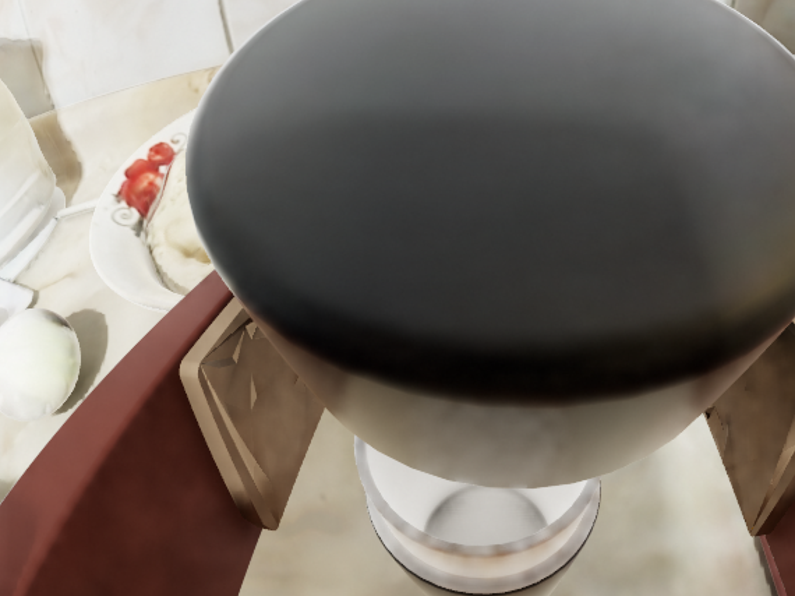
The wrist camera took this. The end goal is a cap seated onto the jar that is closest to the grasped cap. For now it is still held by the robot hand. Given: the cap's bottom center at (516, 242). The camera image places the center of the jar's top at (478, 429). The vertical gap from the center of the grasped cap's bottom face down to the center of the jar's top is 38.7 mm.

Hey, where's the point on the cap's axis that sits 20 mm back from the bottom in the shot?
(525, 76)
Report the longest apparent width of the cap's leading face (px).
467 px
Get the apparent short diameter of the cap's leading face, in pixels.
387 px
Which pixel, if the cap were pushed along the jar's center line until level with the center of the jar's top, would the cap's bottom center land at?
(509, 421)
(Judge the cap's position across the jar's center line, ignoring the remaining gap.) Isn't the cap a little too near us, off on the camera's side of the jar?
No
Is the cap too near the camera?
No
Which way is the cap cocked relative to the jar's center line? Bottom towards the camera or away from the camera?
away
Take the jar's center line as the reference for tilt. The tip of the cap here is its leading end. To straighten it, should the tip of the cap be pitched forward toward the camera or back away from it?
The tip should be pitched forward toward the camera.
